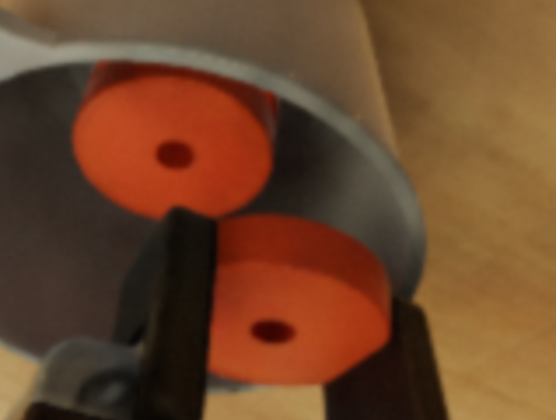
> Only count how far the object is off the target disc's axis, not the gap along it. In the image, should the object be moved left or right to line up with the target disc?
Left

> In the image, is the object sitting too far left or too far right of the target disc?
Right

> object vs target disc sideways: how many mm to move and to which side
20.2 mm, left

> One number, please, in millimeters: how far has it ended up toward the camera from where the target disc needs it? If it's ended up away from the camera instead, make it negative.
-1.7 mm

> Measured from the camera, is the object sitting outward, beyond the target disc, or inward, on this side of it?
Outward

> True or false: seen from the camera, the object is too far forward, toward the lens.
False

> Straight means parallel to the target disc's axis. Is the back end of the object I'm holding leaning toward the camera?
No.

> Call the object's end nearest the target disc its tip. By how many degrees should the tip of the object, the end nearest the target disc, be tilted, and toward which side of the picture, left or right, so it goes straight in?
2° to the left

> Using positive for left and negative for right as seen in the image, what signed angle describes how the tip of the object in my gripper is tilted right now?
-2°

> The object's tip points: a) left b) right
b
